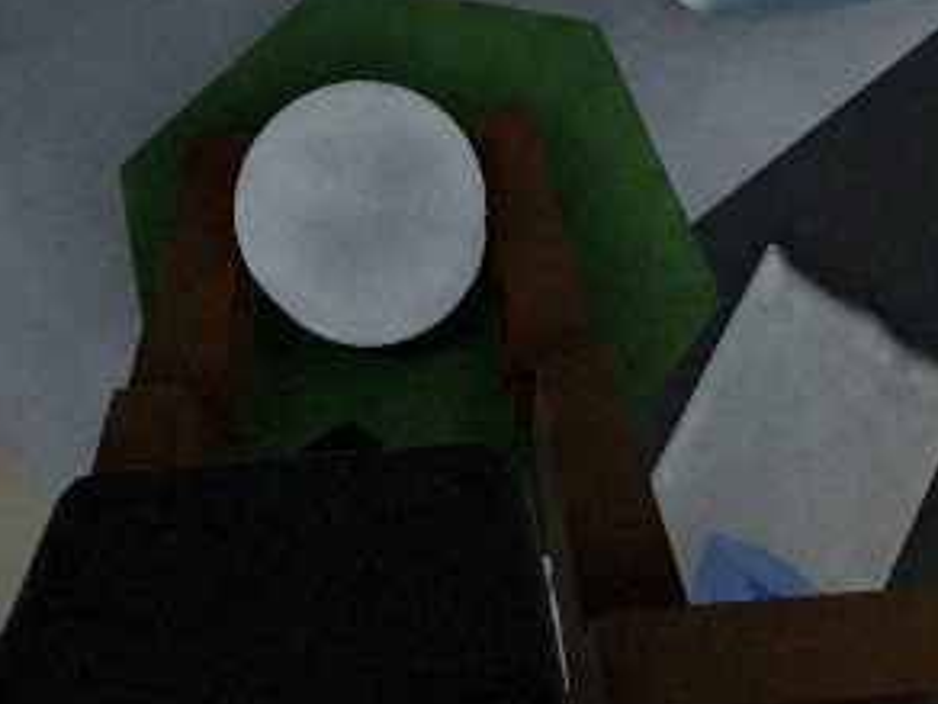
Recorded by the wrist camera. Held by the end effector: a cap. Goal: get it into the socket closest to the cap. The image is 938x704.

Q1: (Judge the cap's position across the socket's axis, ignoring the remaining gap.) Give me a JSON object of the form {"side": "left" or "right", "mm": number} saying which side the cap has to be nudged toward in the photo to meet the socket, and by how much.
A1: {"side": "right", "mm": 4}

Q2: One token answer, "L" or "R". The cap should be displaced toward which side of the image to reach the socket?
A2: R

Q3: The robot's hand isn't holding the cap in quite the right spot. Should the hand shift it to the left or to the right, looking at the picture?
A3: It should shift it to the right.

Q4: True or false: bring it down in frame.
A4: False

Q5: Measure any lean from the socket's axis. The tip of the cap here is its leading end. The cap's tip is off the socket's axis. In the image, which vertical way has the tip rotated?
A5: Up
